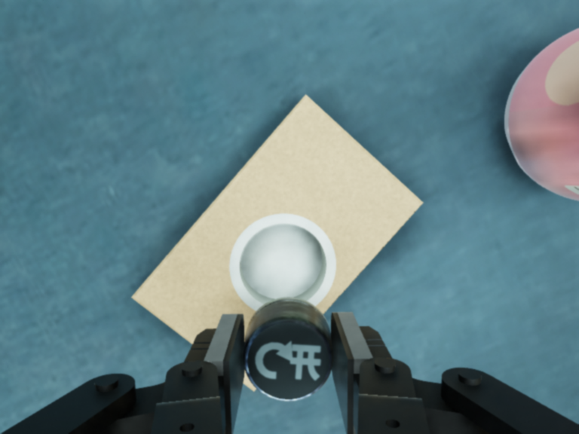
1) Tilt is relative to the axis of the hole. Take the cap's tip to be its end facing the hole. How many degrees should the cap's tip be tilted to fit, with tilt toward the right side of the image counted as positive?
-5°

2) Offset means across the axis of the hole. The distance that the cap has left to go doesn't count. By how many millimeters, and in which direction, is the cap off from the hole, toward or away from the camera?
20.1 mm away from the camera

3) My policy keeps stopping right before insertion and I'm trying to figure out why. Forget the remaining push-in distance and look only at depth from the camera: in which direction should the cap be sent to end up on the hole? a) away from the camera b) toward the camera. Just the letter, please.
b

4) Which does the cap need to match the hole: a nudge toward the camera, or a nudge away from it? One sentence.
It needs a nudge toward the camera.
